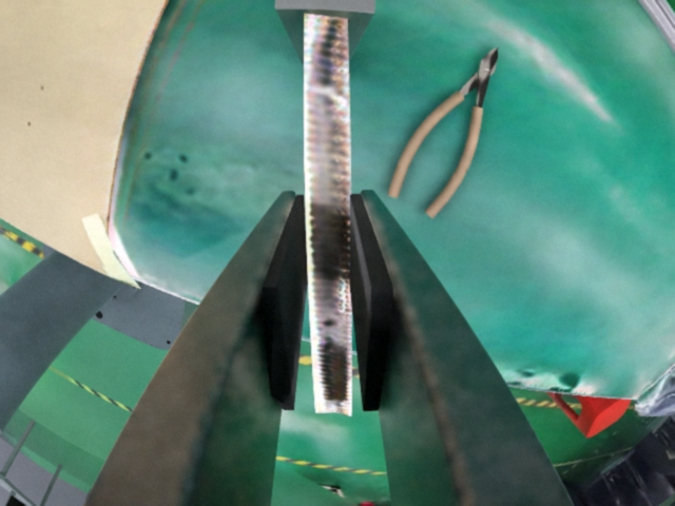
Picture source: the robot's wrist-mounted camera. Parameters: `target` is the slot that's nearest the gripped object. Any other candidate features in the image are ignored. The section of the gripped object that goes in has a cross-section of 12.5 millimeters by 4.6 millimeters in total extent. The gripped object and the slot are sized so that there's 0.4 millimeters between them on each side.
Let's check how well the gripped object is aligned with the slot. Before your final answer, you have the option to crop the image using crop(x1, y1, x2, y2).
crop(210, 0, 430, 220)
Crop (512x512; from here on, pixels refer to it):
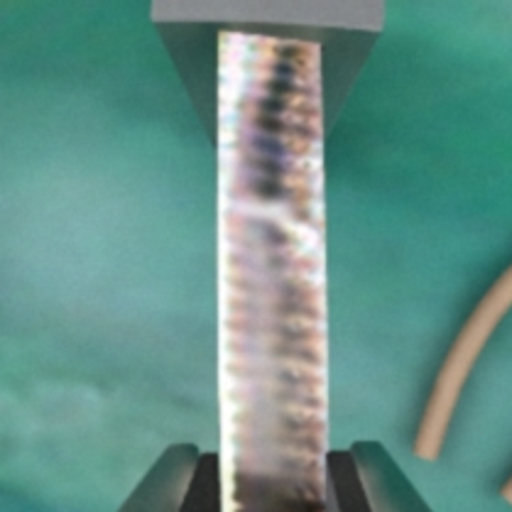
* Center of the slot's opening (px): (271,48)
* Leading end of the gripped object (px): (268,38)
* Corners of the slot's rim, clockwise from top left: (219,41), (324,46), (321,57), (221,52)
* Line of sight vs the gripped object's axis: 66°
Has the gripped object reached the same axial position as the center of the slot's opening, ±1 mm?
Yes
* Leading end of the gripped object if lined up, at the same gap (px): (271,54)
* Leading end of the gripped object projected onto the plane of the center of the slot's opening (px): (268,31)
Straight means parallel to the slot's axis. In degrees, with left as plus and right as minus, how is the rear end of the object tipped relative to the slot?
-3°
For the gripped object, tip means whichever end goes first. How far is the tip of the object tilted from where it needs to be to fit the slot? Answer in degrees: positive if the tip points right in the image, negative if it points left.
-3°
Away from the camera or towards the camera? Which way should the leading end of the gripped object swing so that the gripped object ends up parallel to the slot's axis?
Towards
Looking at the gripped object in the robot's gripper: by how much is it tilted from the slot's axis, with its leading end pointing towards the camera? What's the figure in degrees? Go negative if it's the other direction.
-6
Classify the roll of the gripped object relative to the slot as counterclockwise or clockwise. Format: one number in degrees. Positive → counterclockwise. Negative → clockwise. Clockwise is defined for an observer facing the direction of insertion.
-5
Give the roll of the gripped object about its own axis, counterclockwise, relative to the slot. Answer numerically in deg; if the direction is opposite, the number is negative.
-5
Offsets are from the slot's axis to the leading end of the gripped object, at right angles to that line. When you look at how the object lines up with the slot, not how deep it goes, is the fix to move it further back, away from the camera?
Yes
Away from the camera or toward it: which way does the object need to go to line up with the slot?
away
